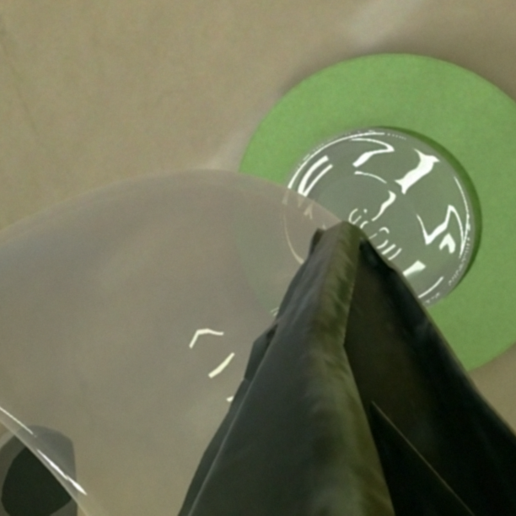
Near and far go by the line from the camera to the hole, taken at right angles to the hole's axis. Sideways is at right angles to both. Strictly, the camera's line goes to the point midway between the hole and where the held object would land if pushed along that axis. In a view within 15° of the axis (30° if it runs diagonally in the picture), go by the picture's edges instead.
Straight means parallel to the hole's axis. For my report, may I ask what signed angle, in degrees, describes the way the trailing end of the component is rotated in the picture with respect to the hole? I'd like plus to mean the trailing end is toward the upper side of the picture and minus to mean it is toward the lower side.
-5°

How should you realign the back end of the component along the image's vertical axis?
Tilt it up

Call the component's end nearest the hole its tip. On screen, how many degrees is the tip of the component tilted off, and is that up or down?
5°, up
